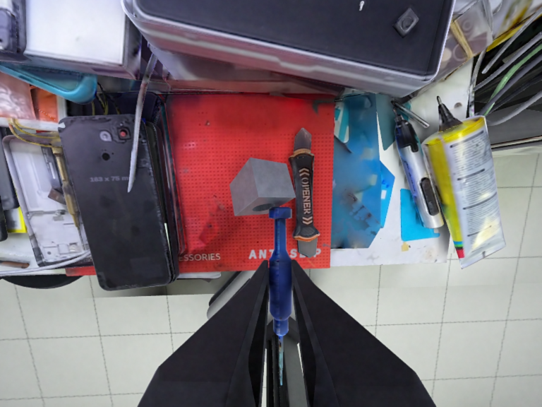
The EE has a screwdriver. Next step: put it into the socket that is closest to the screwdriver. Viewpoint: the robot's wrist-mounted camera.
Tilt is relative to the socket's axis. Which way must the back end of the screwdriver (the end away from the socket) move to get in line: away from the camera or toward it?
Toward it

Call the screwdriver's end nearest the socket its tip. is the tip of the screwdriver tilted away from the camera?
no

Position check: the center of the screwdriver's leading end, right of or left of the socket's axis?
right

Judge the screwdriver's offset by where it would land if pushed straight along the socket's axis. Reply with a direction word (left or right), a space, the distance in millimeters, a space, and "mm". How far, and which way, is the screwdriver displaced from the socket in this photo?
right 11.7 mm

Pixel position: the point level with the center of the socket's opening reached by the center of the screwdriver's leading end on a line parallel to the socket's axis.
(279,203)

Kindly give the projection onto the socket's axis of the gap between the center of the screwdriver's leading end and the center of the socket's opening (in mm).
3.2

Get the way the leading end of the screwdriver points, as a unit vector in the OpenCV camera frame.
[0.00, -1.00, 0.09]

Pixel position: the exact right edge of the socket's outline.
(275,204)

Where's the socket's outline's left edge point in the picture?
(252,210)

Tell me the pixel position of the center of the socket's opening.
(263,207)

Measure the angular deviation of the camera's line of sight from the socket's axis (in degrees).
75

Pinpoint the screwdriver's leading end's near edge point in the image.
(279,206)

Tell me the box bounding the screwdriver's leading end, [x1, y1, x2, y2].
[268, 206, 291, 208]

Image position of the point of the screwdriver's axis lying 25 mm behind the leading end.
(280,242)

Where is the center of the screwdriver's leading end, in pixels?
(280,207)

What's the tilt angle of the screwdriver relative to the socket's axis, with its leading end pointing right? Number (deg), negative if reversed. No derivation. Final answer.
13

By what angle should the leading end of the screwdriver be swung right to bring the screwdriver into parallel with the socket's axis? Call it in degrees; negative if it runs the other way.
-13

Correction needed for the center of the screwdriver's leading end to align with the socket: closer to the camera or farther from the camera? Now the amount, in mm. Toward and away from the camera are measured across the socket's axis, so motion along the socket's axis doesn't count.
Unclear from this view: probably between 1.0 mm closer and 12.0 mm farther. A closer look or another angle would help.
